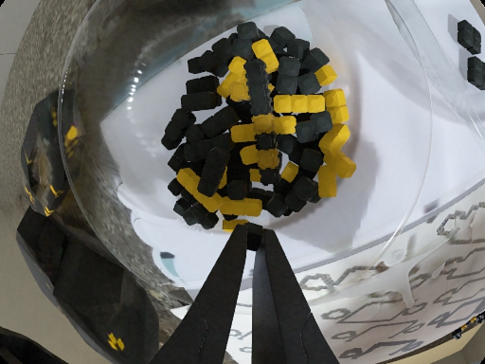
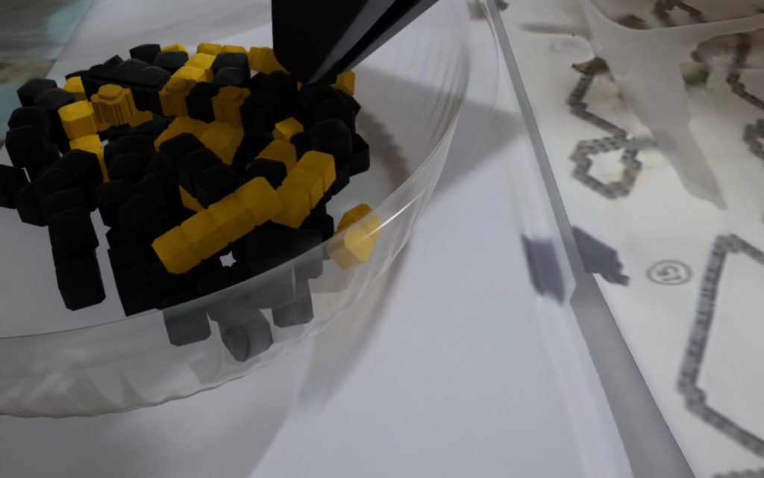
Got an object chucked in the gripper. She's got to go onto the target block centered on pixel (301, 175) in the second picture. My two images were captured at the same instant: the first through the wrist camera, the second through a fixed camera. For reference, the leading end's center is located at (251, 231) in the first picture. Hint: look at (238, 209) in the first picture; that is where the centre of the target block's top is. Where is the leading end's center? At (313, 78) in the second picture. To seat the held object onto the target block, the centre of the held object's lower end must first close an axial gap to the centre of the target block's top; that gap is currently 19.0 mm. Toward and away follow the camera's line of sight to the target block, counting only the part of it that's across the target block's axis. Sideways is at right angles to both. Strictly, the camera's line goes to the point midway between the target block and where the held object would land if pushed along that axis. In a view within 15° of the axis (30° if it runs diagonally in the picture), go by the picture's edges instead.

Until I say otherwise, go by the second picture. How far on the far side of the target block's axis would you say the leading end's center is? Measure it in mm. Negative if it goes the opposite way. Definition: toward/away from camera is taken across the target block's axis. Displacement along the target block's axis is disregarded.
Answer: 9.7
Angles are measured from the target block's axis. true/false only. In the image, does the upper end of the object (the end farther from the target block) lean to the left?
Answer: false
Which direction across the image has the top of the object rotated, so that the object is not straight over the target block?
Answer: Right
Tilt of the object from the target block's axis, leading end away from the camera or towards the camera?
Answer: Towards
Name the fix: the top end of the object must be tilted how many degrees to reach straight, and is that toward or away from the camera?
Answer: 10 degrees toward the camera
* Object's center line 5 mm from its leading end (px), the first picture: (251, 239)
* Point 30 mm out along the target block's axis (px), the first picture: (216, 245)
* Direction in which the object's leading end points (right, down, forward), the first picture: [0.01, -0.41, 0.91]
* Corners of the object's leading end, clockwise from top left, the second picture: (286, 74), (316, 69), (340, 82), (311, 88)
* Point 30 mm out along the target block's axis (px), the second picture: (287, 60)
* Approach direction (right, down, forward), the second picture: [0.04, 0.74, 0.67]
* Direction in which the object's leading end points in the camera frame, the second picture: [-0.14, 0.85, 0.51]
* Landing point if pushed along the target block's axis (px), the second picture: (320, 148)
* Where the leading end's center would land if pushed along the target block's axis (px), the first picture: (260, 210)
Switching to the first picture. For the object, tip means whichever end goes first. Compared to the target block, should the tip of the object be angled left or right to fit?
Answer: Right.
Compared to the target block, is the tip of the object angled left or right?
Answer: Left.
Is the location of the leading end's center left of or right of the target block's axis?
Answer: Right
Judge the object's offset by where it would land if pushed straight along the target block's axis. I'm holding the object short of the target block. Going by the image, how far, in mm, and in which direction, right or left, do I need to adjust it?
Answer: 9.5 mm, left
